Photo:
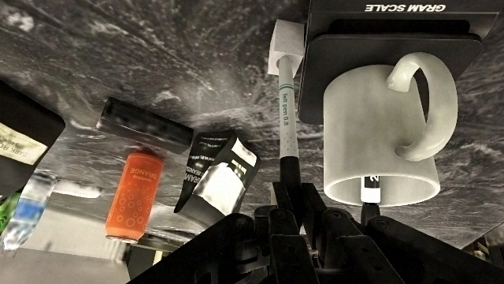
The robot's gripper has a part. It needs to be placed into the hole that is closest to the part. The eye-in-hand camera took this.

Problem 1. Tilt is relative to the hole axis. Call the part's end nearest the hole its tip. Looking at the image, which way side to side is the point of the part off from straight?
Left
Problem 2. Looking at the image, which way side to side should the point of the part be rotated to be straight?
Right
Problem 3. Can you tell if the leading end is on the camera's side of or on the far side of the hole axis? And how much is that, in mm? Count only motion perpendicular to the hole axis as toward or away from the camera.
camera's side, 8 mm
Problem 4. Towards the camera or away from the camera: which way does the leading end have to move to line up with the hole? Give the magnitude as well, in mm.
away, 8 mm
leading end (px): (285, 57)
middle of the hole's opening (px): (284, 64)
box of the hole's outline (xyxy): [275, 57, 294, 70]
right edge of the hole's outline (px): (294, 64)
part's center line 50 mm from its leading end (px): (287, 111)
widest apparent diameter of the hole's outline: 18 px
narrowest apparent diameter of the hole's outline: 13 px
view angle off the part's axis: 47°
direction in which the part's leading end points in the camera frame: [0.02, -0.90, 0.44]
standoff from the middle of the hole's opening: 1 mm
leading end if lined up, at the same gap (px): (284, 65)
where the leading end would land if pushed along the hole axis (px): (285, 56)
